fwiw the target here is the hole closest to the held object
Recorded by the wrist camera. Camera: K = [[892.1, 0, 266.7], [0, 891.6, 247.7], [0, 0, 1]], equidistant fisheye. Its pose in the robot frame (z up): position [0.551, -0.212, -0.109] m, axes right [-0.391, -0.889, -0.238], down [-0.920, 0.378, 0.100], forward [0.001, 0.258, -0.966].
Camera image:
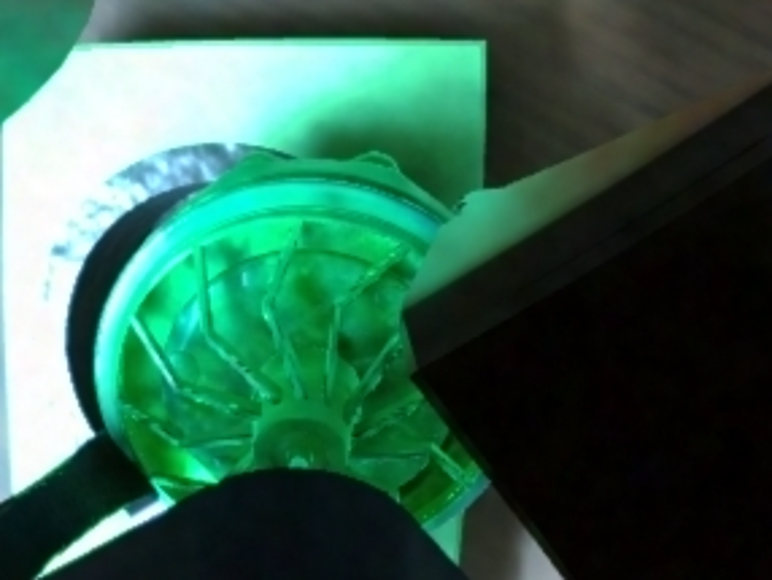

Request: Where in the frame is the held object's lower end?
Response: [317, 317]

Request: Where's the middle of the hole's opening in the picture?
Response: [220, 355]

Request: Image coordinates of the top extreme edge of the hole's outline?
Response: [219, 181]

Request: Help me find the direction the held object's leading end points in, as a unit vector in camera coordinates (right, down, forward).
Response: [0.11, -0.35, 0.93]

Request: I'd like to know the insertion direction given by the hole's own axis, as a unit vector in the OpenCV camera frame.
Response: [0.24, -0.10, 0.97]

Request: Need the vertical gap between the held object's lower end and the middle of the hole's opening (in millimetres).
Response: 7.3 mm

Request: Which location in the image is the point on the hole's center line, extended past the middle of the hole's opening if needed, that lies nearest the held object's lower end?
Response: [205, 366]

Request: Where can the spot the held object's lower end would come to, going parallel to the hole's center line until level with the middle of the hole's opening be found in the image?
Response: [327, 308]

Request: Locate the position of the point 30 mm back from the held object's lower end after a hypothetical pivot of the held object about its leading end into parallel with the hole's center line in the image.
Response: [265, 366]

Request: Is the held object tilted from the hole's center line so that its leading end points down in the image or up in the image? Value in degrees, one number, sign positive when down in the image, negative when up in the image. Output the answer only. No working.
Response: -15

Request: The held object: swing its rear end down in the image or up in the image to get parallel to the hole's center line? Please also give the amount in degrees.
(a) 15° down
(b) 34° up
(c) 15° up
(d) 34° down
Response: c

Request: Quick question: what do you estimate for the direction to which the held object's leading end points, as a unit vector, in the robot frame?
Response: [0.28, 0.01, -0.96]

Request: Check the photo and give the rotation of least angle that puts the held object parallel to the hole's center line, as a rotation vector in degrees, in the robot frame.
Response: [-1, 16, 0]

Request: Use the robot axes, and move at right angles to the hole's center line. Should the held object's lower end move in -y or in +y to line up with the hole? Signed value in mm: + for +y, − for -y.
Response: 18.0

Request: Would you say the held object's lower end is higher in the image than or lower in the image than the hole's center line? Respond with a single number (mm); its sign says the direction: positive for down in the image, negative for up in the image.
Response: -7.9

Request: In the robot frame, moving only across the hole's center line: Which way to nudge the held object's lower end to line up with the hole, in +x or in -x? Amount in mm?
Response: -x, 0.6 mm

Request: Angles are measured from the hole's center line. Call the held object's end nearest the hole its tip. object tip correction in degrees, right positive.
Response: 7

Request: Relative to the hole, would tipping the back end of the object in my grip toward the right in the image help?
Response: No

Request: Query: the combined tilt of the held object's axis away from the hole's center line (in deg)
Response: 16°
